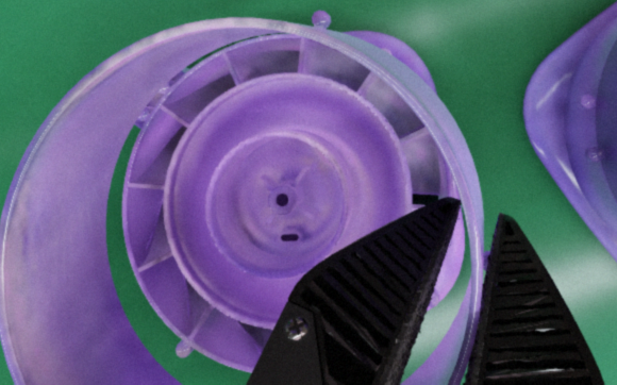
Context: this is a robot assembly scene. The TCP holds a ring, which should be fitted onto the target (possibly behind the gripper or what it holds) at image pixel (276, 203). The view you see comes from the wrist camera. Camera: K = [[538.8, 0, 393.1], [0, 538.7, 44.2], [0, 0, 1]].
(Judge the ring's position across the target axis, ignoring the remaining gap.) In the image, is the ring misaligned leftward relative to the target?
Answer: No
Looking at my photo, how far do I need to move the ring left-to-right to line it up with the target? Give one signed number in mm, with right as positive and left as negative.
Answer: -6.1 mm
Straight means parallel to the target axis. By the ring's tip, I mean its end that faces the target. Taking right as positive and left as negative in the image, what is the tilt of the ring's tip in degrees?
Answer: 4°
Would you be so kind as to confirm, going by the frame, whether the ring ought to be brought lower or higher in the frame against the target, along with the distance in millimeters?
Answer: Higher, 3.3 mm
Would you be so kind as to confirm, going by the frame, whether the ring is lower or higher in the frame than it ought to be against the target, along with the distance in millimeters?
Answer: Lower, 3.3 mm
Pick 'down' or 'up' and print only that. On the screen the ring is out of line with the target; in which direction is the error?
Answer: down
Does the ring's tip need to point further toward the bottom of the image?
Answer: Yes
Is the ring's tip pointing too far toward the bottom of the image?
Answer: No
